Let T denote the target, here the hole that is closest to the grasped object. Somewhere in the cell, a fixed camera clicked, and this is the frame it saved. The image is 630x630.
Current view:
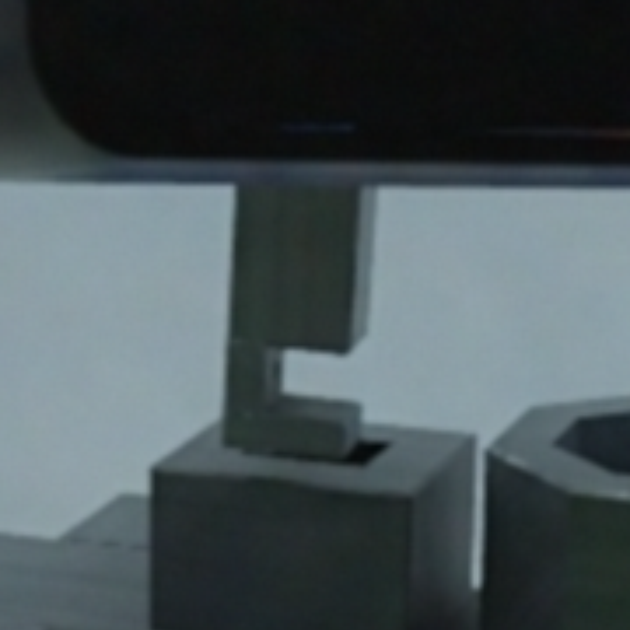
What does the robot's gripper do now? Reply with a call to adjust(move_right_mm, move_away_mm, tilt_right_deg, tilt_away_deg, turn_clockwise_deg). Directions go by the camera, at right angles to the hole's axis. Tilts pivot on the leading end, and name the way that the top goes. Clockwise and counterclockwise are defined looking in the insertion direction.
adjust(1.7, 8.7, -3, 0, 6)
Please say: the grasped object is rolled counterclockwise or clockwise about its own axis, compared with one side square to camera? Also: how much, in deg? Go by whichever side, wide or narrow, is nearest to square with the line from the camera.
Clockwise, 12 degrees
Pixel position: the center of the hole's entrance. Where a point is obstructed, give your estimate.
(317, 448)
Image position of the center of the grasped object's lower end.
(291, 443)
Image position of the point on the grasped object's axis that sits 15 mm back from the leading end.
(305, 213)
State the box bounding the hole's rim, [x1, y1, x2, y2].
[238, 429, 395, 468]
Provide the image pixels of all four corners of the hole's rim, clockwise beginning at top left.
(238, 454), (272, 429), (395, 442), (364, 468)
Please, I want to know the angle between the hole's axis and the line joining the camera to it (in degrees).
74 degrees
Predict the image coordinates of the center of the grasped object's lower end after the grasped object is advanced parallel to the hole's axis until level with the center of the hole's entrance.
(290, 484)
